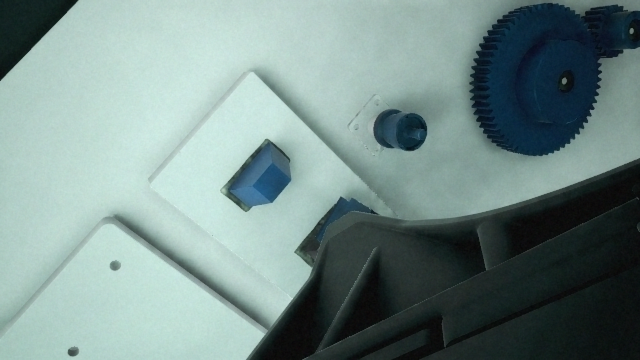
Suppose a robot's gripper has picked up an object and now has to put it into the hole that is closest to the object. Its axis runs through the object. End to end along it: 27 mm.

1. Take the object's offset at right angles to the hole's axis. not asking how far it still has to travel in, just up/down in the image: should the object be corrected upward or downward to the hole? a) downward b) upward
a

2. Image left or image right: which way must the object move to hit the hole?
Image left

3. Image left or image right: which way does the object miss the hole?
Image right

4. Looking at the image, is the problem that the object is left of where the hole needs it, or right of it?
It's right of it.
